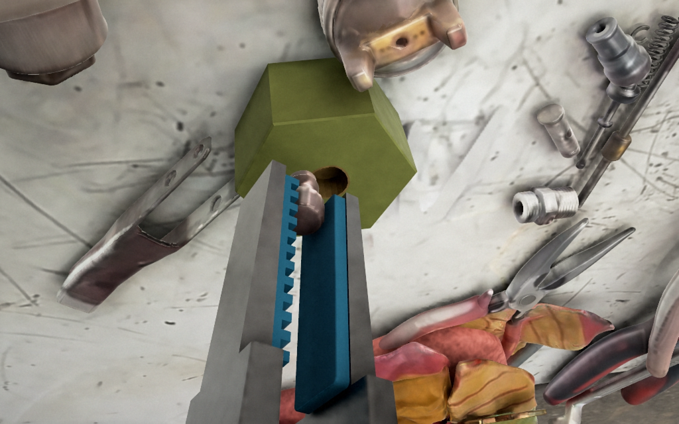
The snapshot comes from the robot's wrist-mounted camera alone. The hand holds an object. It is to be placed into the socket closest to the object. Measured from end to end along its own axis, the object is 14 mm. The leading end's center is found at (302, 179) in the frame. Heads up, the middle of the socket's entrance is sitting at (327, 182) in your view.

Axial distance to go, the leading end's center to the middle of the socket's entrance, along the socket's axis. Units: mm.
18.6 mm
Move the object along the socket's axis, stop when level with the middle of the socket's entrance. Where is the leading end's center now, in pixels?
(296, 133)
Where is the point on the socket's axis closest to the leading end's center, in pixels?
(335, 228)
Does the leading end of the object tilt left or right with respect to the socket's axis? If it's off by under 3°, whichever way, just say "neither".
right
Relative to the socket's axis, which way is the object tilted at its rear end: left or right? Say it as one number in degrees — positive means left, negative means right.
7
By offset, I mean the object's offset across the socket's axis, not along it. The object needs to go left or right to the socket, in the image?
Right
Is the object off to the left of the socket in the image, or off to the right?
It's off to the left.
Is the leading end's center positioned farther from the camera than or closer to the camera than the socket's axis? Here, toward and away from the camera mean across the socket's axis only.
closer
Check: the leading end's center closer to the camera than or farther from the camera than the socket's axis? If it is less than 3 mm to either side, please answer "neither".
closer
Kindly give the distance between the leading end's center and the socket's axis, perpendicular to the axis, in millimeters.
21.9 mm
